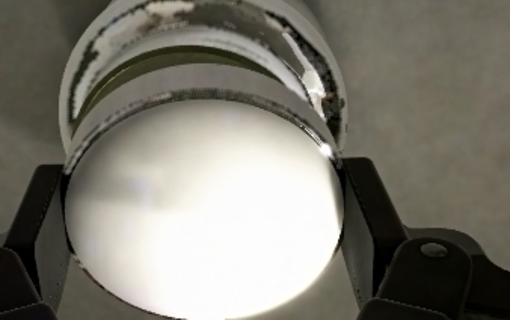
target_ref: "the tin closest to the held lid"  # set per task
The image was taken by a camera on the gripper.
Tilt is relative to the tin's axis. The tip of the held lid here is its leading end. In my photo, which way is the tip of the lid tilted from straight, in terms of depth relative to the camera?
Toward the camera
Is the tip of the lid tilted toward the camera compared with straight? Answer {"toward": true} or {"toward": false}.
{"toward": true}
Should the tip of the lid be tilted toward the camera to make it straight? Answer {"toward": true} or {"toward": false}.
{"toward": false}
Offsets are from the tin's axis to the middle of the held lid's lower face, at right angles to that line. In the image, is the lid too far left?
No
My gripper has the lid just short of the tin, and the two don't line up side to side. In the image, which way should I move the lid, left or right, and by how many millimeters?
Left, 3.0 mm
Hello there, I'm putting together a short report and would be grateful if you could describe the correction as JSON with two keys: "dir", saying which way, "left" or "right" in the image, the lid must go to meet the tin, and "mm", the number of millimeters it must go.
{"dir": "left", "mm": 3.0}
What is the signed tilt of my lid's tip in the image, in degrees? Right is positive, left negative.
-7°
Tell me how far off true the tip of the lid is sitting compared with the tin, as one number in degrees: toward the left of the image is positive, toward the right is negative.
7°
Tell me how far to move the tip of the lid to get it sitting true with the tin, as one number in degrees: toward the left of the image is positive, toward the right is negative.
-7°
